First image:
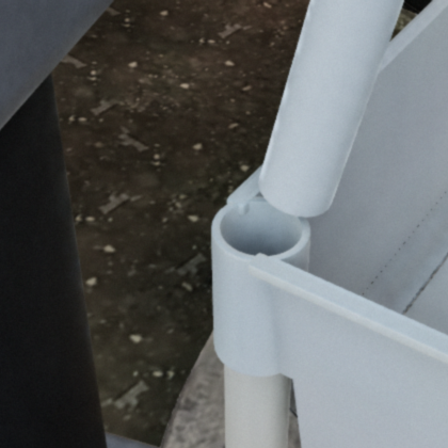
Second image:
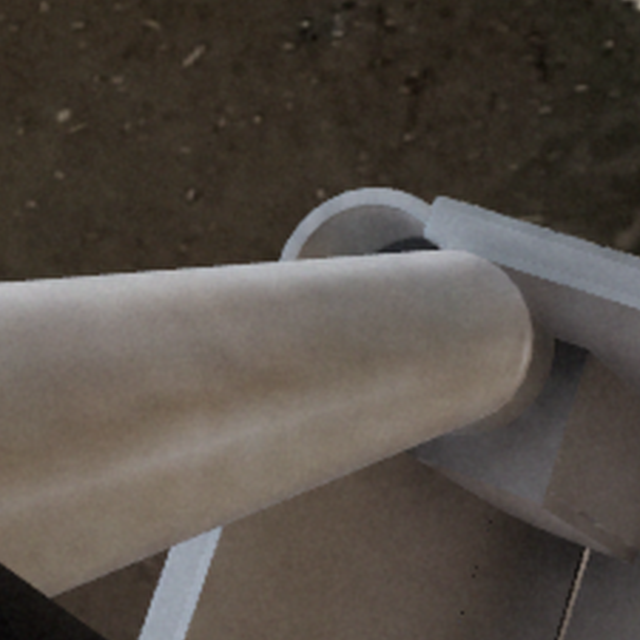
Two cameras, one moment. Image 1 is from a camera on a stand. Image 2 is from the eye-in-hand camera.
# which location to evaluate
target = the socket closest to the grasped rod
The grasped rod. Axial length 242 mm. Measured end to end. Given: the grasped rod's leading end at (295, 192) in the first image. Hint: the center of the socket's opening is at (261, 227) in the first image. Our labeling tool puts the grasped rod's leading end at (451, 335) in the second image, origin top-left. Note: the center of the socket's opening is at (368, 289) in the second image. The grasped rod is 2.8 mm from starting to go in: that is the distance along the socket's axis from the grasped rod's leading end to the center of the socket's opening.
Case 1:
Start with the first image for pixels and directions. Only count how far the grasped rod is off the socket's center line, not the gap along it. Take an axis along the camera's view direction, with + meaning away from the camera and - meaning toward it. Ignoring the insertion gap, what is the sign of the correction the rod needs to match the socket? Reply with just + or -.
-

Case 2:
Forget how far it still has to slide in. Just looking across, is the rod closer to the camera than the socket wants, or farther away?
farther away

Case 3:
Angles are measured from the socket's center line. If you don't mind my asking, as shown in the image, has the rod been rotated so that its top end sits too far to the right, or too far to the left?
Its top end sits 11.9° too far to the right.

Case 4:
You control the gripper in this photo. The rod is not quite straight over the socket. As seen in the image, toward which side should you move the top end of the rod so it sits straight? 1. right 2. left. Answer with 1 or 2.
2
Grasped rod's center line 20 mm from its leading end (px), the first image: (323, 104)
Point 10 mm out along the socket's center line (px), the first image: (262, 184)
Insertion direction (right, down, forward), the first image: [-0.11, 0.64, 0.76]
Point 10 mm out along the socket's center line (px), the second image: (329, 269)
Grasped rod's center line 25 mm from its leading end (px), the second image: (368, 355)
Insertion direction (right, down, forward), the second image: [0.38, 0.37, 0.85]
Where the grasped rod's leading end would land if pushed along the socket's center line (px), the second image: (460, 340)
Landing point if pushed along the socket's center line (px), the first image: (294, 203)

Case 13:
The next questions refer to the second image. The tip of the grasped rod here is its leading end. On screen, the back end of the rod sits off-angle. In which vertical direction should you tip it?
Up

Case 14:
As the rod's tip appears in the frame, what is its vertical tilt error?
Tip tilted up
